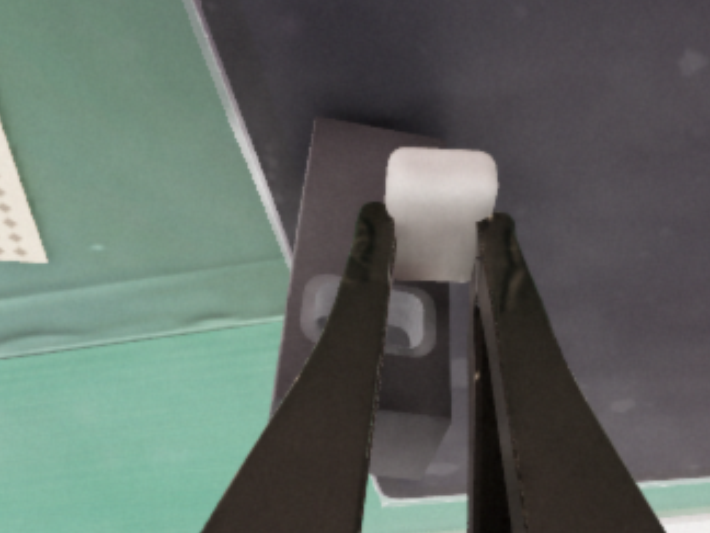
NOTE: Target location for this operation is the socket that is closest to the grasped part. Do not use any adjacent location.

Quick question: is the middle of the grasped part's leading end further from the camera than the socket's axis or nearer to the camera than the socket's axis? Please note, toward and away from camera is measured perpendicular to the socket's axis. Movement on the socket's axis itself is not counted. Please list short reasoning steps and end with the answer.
Leading end at (429, 266), socket at (369, 314)
Gap along the axis ≈ 16.1 mm
Pushed straight in, it lands at (410, 316)
Its miss has a component of 10.7 px further from the camera
Scale that way ≈ 4.0 px/mm
Offset = 10.7 / 4.0 = 2.7 mm
So: Further
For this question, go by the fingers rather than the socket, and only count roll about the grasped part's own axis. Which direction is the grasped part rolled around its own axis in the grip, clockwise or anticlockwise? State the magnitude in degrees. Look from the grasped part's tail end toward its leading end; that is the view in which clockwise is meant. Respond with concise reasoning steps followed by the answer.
Across its leading end, its midline runs from (383, 265) to (474, 268)
Square in the fingers, that would run from (383, 263) to (474, 269)
So it's rolled about 3° anticlockwise
So: Anticlockwise, 3 deg
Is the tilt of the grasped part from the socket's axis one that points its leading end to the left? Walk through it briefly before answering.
Leading end at (429, 266)
20 mm back along its center line: (440, 188)
If it were straight, that would be at (457, 191)
The difference has a component of 16.5 px to the left
At about 5.99 px/mm, that's 16.5 / 5.99 = 2.8 mm
Its tail end leans asin(2.8 / 20) = 8° that way, so its leading end points to the right
So: No
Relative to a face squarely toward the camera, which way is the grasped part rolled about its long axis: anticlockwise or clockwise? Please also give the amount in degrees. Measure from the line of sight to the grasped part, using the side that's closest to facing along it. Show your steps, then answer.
Across its leading end, its midline runs from (383, 265) to (474, 268)
Square to the camera, that would run from (383, 259) to (474, 273)
So it's rolled about 8° anticlockwise
So: Anticlockwise, 8 deg
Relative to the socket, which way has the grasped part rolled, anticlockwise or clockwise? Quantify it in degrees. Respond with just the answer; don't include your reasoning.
Anticlockwise, 2 deg
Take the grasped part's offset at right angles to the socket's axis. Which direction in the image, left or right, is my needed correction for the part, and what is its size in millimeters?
Left, 7.8 mm
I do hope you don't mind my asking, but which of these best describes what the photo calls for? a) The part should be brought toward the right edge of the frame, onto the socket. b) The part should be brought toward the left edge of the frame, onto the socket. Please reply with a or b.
b
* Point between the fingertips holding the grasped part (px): (435, 222)
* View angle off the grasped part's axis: 41 deg
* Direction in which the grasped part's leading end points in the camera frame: [-0.10, 0.66, 0.75]
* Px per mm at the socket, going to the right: 5.1
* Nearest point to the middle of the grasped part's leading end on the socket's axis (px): (385, 263)
